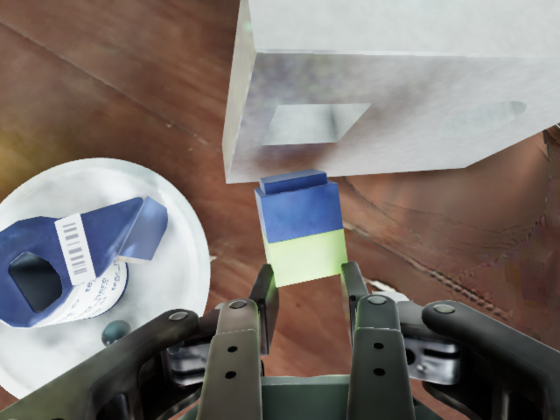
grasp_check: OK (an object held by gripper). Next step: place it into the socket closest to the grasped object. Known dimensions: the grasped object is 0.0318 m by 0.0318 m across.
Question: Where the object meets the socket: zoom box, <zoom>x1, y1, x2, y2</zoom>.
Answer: <zoom>160, 60, 430, 330</zoom>
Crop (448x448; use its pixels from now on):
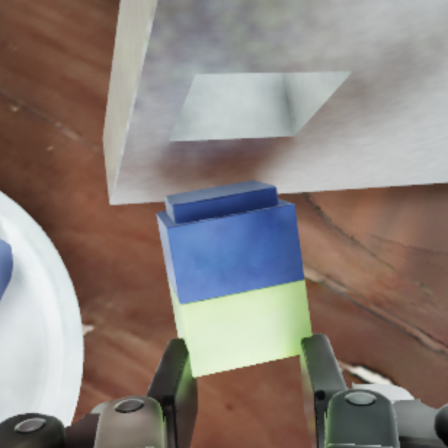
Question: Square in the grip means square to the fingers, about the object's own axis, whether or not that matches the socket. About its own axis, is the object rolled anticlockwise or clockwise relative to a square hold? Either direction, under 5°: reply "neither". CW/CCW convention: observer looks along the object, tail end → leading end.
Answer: clockwise
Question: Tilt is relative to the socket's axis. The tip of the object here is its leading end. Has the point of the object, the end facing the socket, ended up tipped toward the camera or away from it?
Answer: Toward the camera
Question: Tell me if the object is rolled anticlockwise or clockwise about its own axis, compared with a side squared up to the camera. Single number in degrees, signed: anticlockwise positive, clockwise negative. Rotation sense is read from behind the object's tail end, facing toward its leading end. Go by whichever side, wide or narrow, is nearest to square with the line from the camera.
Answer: -9
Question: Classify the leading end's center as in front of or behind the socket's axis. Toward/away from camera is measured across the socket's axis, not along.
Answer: behind
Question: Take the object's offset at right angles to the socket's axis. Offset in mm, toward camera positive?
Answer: -20.7 mm
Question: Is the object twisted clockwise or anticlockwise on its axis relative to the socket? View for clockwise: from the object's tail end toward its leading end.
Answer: anticlockwise
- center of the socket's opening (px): (252, 109)
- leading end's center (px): (217, 191)
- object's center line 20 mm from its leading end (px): (228, 264)
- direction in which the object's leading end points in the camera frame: [-0.16, -0.97, -0.20]
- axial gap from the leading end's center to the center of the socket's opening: 12.0 mm
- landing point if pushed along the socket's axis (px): (211, 148)
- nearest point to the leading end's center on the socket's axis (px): (260, 158)
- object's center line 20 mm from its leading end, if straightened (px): (227, 265)
